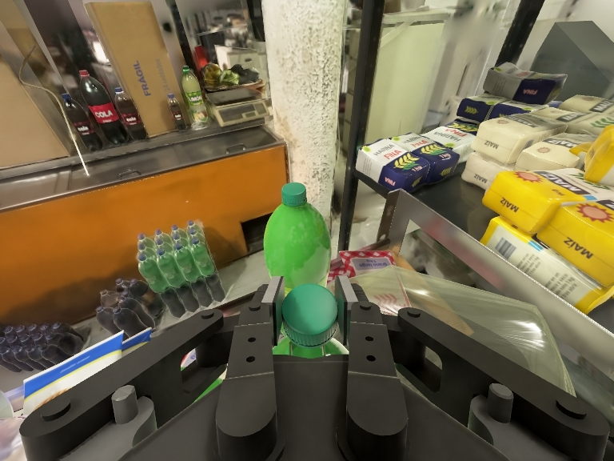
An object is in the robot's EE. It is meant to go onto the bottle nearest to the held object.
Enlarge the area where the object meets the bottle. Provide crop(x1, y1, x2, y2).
crop(250, 270, 360, 380)
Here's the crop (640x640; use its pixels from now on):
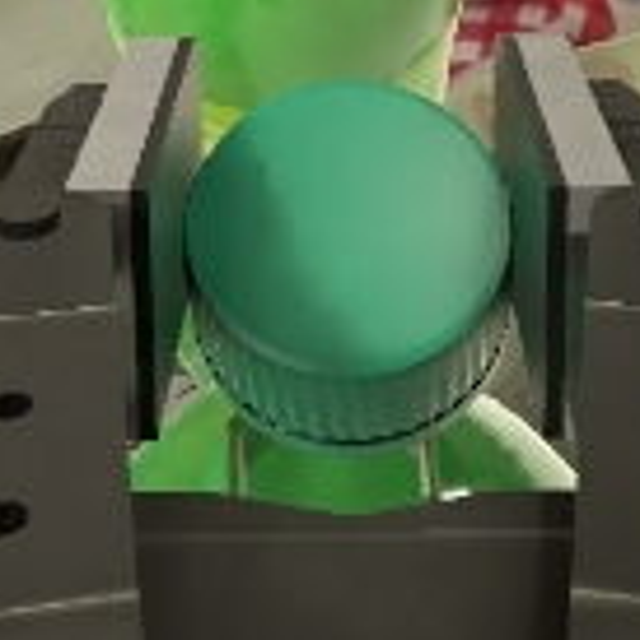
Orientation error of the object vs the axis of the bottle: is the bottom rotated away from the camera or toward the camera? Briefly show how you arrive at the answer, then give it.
Bottom at (350, 295)
10 mm back along its center line: (349, 247)
If it were straight, that would be at (348, 241)
The difference has a component of 5.8 px toward the camera
At about 9.48 px/mm, that's 5.8 / 9.48 = 0.6 mm
Its top leans asin(0.6 / 10) = 3° that way, so its bottom points away from the camera
Answer: Away
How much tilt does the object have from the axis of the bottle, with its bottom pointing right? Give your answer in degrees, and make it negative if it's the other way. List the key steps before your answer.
Bottom at (350, 295)
10 mm back along its center line: (349, 247)
If it were straight, that would be at (348, 241)
The difference has a component of 0.0 px right
At about 10.61 px/mm, that's 0.0 / 10.61 = 0.0 mm
Its top leans asin(0.0 / 10) = 0° that way
Answer: 0
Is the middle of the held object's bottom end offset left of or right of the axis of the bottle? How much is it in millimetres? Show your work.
Bottom at (350, 295), bottle at (331, 458)
Gap along the axis ≈ 35.9 mm
Pushed straight on, it lands at (355, 455)
Its miss has a component of 23.8 px right
Scale that way ≈ 8.72 px/mm
Offset = 23.8 / 8.72 = 2.7 mm
Answer: Right, 2.7 mm
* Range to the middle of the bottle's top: 18.8 cm
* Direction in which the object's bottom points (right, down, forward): [0.02, 0.71, 0.71]
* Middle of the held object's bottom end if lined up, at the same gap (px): (322, 297)
